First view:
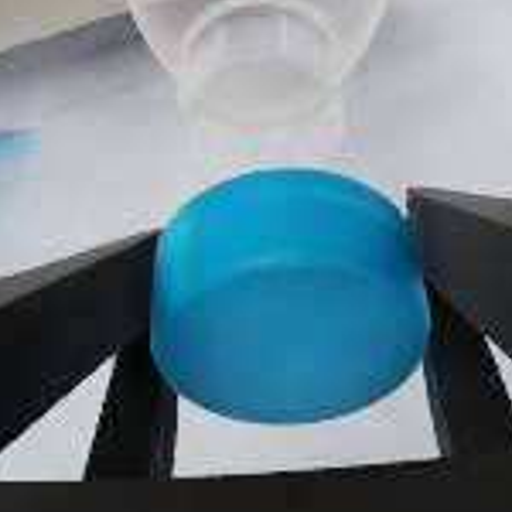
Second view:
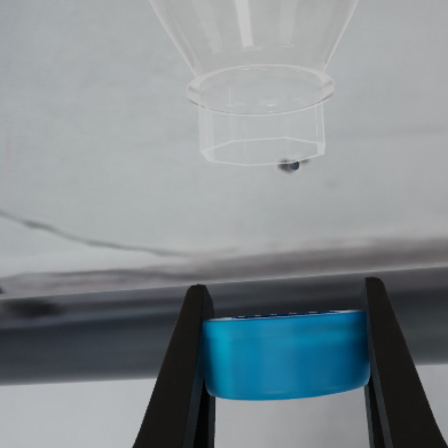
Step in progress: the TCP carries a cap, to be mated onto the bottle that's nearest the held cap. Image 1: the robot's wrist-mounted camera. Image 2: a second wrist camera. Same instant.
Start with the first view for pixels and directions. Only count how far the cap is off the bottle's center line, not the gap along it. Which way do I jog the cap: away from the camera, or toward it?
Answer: away
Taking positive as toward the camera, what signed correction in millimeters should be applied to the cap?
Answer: -2.9 mm
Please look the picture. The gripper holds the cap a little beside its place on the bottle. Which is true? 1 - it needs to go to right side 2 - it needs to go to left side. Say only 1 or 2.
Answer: 2
